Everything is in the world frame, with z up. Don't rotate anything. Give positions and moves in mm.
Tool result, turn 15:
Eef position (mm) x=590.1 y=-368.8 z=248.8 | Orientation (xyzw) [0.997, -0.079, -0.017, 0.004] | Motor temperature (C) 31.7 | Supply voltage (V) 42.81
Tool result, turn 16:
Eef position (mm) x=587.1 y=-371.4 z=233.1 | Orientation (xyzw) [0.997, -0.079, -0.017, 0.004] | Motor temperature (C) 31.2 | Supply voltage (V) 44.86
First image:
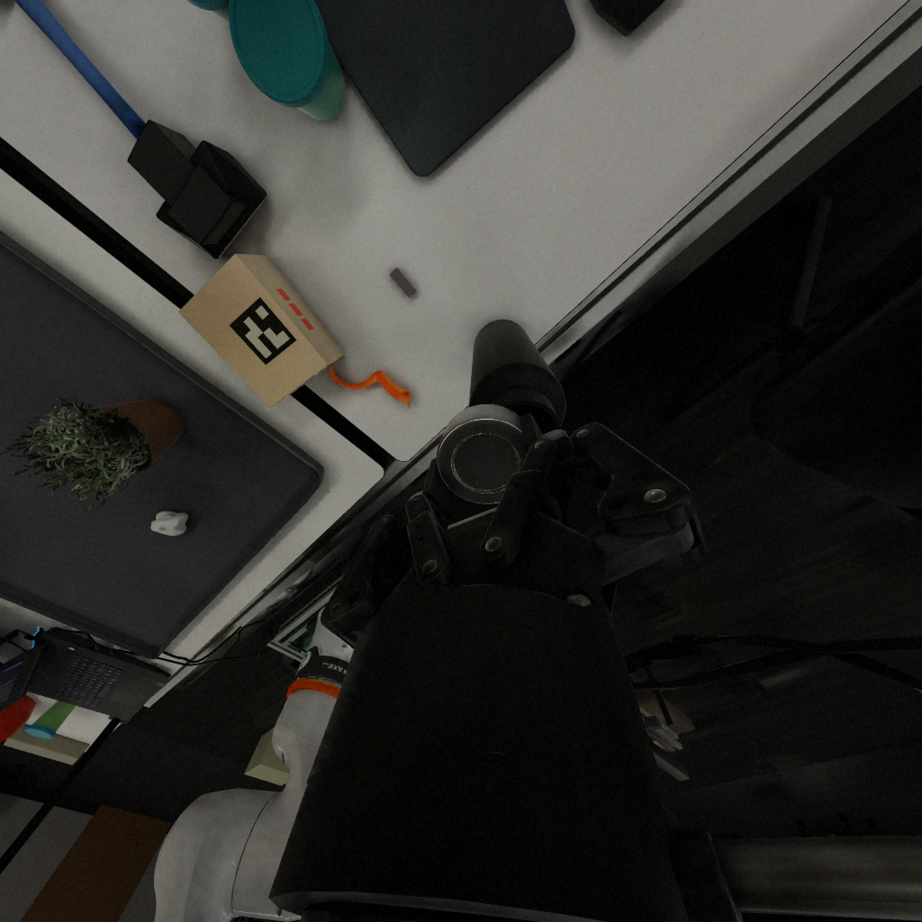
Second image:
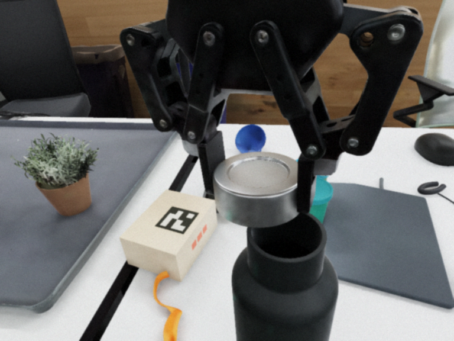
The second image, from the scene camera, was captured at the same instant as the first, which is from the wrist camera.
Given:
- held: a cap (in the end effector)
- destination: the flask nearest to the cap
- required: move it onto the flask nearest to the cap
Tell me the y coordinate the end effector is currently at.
-371.4
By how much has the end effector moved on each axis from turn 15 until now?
x=-3.0 y=-2.6 z=-15.7
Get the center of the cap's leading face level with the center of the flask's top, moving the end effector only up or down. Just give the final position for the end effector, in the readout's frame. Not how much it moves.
x=587.1 y=-371.4 z=222.0
